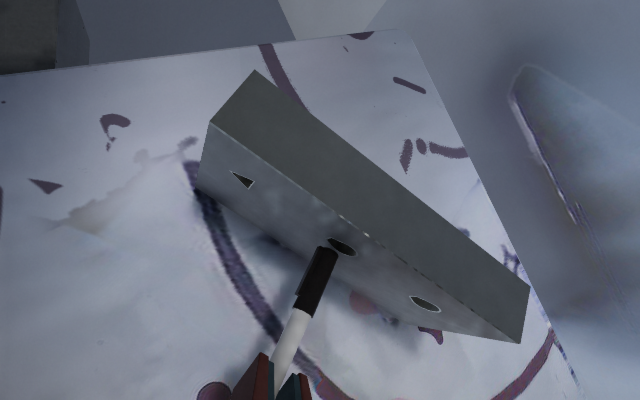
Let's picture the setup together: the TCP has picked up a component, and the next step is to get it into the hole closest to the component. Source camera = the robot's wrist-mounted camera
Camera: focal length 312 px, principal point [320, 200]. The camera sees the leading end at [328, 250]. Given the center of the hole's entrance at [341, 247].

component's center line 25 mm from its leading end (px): [308, 294]
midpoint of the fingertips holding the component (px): [270, 389]
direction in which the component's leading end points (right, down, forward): [0.41, -0.77, 0.49]
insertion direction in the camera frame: [0.45, -0.79, 0.42]
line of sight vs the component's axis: 68 degrees
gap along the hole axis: 4.0 mm
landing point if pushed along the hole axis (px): [332, 244]
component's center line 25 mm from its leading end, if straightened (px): [306, 294]
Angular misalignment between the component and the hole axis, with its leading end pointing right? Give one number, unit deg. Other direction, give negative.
-2
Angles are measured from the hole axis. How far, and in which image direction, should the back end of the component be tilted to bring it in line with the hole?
2° to the left
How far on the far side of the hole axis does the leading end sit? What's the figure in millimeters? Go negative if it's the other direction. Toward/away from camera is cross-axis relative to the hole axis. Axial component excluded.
2.2
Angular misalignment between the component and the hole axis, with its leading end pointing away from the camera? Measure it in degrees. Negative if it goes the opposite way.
4
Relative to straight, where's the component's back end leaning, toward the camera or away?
It's leaning toward the camera.
